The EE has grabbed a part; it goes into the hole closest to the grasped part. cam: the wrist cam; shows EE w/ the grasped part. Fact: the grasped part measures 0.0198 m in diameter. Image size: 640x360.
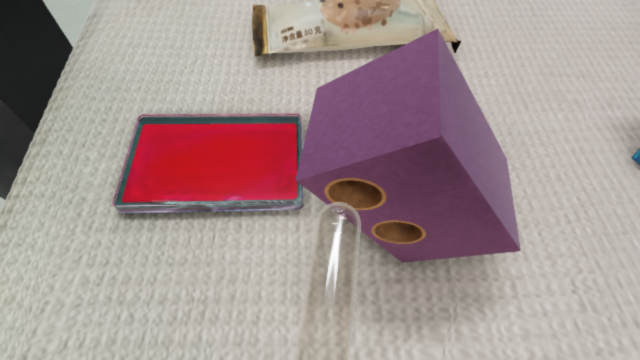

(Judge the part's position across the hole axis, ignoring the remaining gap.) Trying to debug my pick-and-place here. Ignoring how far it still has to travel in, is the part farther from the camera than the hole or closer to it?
Farther
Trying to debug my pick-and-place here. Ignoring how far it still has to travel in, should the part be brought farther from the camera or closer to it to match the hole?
Closer
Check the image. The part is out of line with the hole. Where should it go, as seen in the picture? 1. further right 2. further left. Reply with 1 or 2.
1
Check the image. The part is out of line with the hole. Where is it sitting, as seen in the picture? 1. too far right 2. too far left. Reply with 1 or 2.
2
